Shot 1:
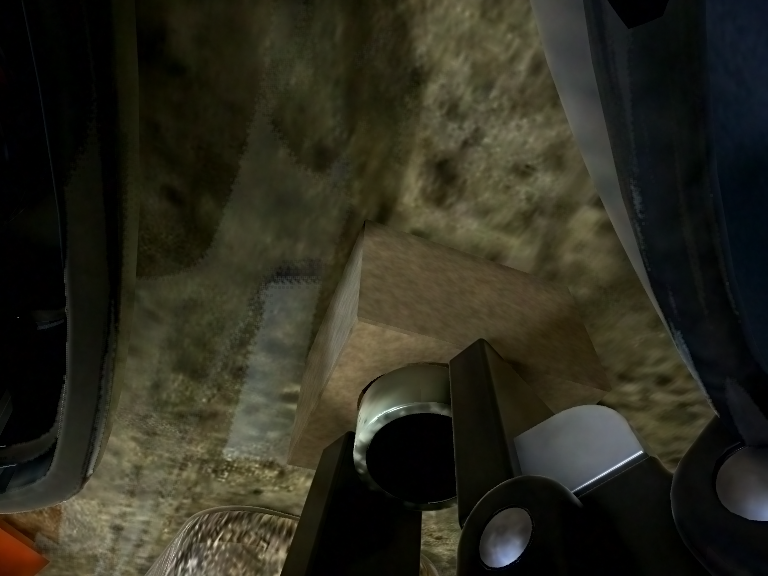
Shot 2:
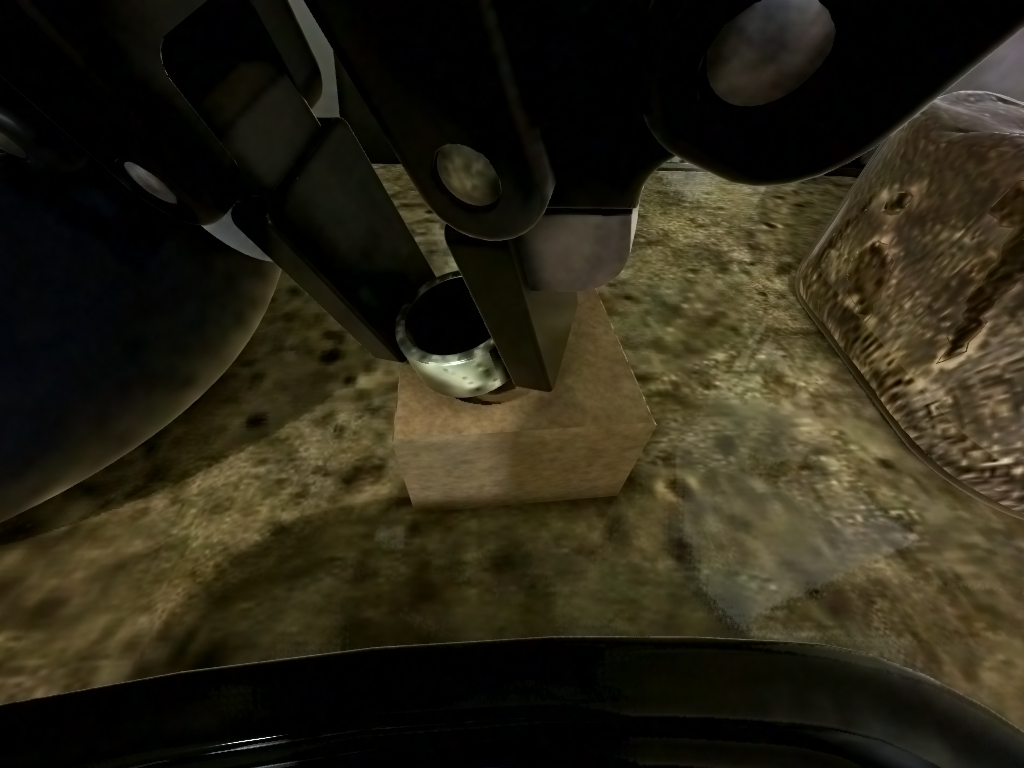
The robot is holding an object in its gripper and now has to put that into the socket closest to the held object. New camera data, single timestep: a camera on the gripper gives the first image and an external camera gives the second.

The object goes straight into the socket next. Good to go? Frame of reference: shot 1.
No. Swing the object's back end 15.8 deg further from the camera, pivoting on its leading end. Shift the object 3.3 mm further from the camera. Then guide it straight in.
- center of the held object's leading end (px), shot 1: [422, 417]
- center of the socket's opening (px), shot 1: [419, 407]
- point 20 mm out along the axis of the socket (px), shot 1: [424, 508]
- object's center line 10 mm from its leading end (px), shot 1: [424, 457]
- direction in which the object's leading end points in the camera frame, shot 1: [0.03, -0.41, 0.91]
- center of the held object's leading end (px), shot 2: [471, 348]
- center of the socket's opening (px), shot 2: [486, 360]
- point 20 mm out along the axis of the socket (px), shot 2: [487, 280]
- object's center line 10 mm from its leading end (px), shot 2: [457, 315]
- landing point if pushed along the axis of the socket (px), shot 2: [472, 364]
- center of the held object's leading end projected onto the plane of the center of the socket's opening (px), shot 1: [421, 397]
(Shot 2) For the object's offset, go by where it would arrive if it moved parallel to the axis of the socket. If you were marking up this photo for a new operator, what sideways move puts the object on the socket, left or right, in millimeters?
Right, 3.2 mm
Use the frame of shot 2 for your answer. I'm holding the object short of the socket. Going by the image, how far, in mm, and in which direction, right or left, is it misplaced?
3.2 mm, left
